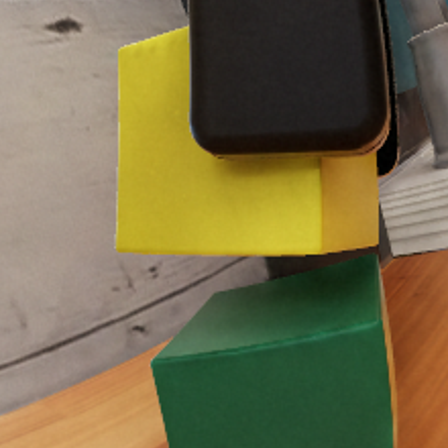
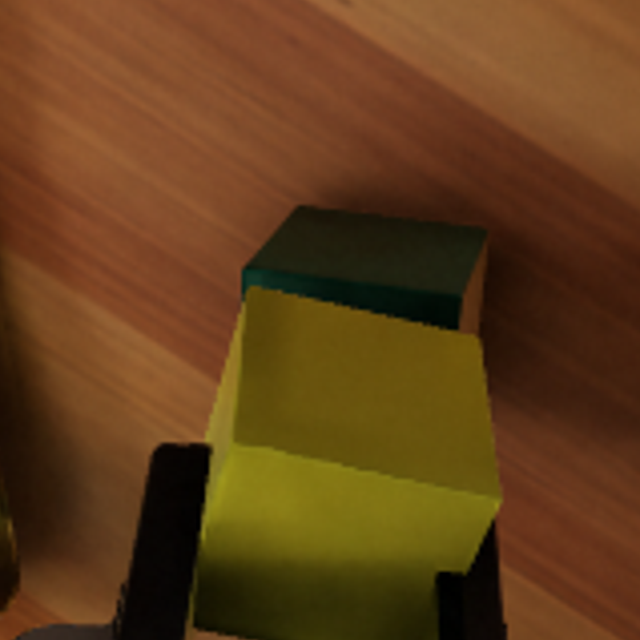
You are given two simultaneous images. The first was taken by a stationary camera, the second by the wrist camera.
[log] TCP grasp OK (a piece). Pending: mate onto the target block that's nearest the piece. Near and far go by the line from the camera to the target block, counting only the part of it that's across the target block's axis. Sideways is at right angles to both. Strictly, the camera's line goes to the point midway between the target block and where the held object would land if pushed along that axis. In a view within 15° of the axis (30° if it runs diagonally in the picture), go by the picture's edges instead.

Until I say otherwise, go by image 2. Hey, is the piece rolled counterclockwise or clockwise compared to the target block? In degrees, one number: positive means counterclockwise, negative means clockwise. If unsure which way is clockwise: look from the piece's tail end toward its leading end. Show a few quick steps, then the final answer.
Across its leading end, its midline runs from [222, 374] to [444, 423]
Matched to the target block, that would run from [219, 395] to [449, 403]
So it's rolled about 13° clockwise
Final answer: -13
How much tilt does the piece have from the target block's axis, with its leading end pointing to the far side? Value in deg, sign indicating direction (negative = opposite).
-7
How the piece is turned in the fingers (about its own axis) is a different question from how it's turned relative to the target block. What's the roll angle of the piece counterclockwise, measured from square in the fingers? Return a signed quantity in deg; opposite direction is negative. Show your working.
Across its leading end, its midline runs from [222, 374] to [444, 423]
Square in the fingers, that would run from [219, 388] to [448, 410]
So it's rolled about 9° clockwise
Final answer: -9
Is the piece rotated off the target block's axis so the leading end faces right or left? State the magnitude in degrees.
17° left
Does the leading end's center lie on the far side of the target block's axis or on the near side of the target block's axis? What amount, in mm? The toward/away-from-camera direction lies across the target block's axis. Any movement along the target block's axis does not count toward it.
1.7 mm to the near side
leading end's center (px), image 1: [257, 252]
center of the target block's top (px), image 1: [279, 303]
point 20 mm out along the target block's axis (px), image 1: [244, 166]
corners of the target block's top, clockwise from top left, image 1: [212, 291], [377, 250], [383, 319], [145, 361]
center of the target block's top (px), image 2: [342, 384]
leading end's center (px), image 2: [334, 399]
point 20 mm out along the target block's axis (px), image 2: [305, 452]
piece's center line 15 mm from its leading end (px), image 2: [333, 479]
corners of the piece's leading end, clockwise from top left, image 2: [248, 281], [481, 335], [410, 504], [198, 458]
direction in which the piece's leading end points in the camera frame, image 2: [0.05, -0.58, 0.81]
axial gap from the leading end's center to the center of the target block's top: 7.9 mm
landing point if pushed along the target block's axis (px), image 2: [347, 374]
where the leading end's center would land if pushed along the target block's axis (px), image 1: [269, 304]
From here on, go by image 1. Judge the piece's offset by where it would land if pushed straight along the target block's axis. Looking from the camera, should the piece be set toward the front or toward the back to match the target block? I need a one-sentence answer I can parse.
It should be set toward the front.
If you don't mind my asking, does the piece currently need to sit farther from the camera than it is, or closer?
closer
